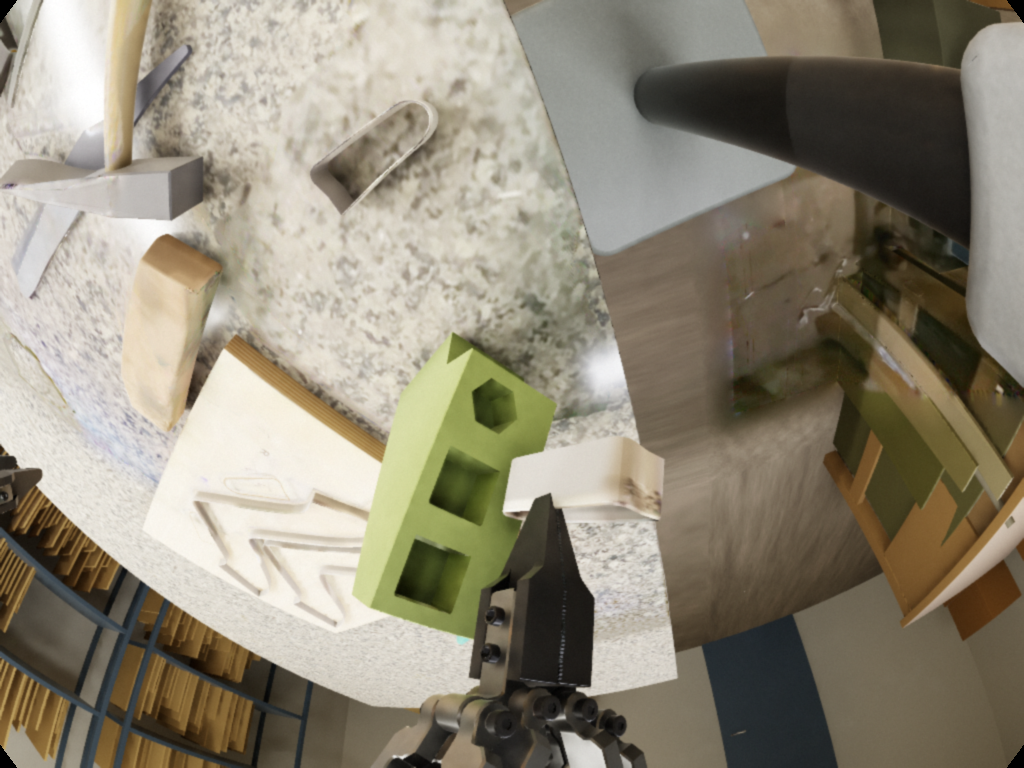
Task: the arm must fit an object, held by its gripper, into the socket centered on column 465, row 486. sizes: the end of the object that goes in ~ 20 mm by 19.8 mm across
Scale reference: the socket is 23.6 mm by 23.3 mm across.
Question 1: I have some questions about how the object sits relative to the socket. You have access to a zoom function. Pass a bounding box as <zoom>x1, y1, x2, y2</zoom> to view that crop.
<zoom>360, 310, 670, 620</zoom>
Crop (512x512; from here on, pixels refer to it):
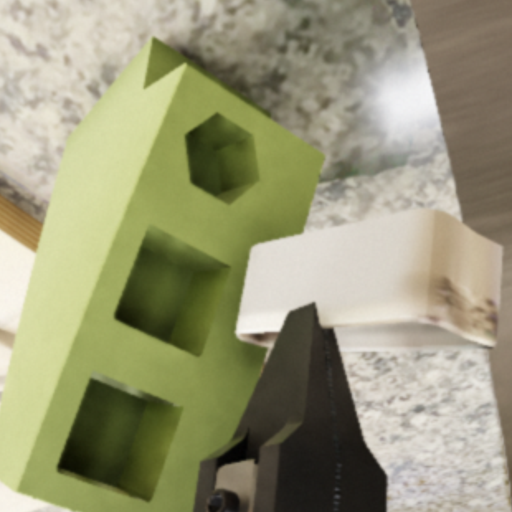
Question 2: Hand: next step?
Tilt the object's tail end 7° to the near side, pivoting on its leading end. Roll it 7° clockwise, as seen from its tail end. Move the object 4 mm toward the top of the picture and 15 mm to the near side. Then slide it straight in.
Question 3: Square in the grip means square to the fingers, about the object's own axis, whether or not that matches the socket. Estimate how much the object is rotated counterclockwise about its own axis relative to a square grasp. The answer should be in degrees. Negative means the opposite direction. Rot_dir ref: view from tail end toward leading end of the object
8
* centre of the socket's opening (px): (174, 291)
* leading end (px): (255, 300)
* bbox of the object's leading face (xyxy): [231, 253, 276, 347]
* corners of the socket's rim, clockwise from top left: (149, 223), (231, 266), (200, 358), (112, 318)
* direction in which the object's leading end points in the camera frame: [-0.66, 0.23, 0.72]
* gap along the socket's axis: 9 mm
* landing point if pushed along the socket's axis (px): (233, 302)
